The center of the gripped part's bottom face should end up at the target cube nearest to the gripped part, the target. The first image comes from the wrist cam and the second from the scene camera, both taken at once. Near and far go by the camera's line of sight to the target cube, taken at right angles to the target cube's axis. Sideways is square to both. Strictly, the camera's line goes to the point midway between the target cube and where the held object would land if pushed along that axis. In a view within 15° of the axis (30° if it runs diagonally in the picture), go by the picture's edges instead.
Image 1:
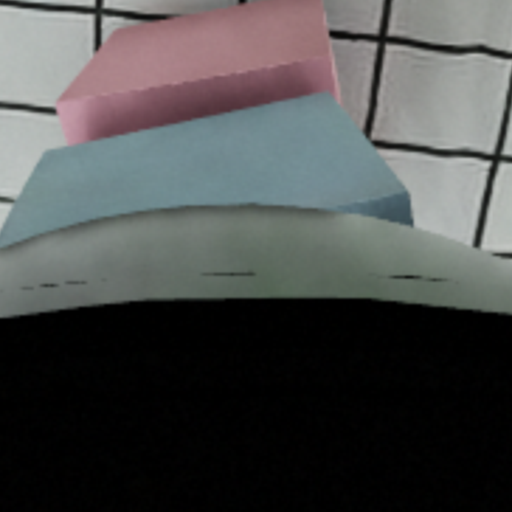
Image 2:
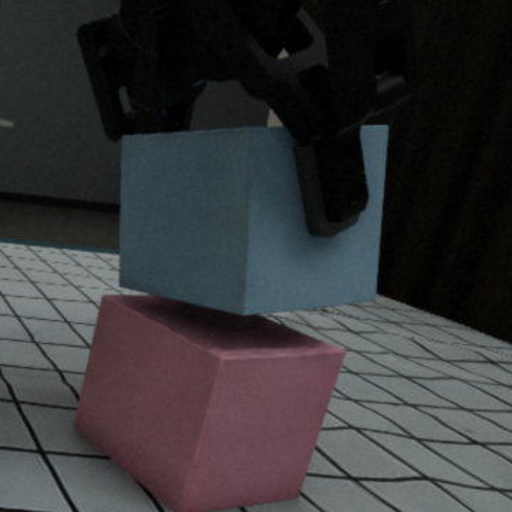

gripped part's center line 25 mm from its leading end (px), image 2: (241, 238)
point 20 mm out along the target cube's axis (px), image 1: (209, 243)
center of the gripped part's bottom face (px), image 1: (214, 253)
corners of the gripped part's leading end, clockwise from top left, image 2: (118, 288), (234, 275), (377, 300), (244, 319)
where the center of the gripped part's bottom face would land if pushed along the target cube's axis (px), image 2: (231, 321)

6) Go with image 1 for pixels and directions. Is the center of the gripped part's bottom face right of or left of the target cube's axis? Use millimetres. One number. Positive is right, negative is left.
2
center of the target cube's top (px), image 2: (216, 320)
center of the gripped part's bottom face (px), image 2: (238, 294)
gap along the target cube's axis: 13 mm

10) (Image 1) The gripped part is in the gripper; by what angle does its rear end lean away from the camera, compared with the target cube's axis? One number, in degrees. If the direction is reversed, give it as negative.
-9

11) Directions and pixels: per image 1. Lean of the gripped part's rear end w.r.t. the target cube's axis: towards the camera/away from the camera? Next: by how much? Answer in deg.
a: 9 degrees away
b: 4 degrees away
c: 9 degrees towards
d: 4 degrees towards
c

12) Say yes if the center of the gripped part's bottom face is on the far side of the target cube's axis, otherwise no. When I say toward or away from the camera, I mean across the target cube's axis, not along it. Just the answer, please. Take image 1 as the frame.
yes

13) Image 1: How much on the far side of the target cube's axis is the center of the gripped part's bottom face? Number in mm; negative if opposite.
7
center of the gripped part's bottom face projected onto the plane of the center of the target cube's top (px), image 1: (218, 228)
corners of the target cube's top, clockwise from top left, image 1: (52, 102), (331, 53), (370, 293), (121, 324)

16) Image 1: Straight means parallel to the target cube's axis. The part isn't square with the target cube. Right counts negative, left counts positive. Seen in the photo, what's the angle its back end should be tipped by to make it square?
7°

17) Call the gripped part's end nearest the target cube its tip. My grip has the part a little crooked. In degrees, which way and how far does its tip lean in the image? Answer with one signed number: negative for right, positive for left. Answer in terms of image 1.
7°
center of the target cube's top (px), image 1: (217, 204)
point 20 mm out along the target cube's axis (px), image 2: (228, 277)

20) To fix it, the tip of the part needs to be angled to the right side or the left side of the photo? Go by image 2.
It needs to be angled to the left side.

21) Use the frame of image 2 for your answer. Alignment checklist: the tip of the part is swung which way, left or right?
right
